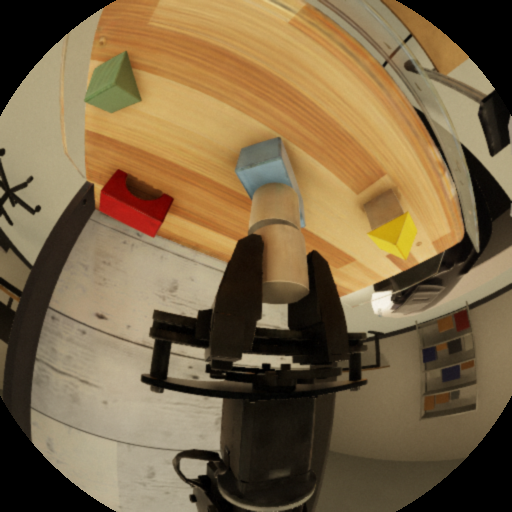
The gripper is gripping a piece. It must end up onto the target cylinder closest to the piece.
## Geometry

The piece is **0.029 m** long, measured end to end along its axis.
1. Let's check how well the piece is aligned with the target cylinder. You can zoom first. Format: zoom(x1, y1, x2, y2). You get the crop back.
zoom(200, 190, 330, 320)
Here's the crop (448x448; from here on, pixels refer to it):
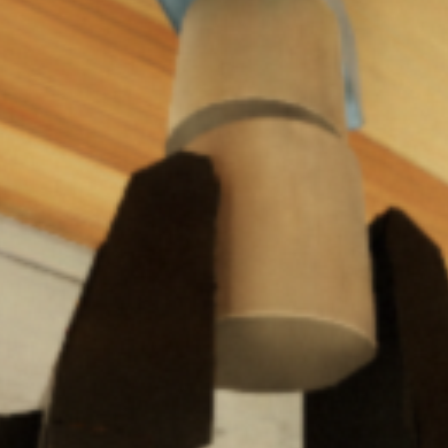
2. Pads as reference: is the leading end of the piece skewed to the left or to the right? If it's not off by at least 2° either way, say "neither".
neither
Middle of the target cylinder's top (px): (256, 161)
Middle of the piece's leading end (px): (267, 177)
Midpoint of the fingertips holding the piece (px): (270, 220)
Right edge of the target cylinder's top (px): (349, 165)
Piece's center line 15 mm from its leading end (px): (268, 264)
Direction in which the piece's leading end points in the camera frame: [0.05, -0.85, 0.53]
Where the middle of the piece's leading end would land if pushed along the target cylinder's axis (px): (268, 160)
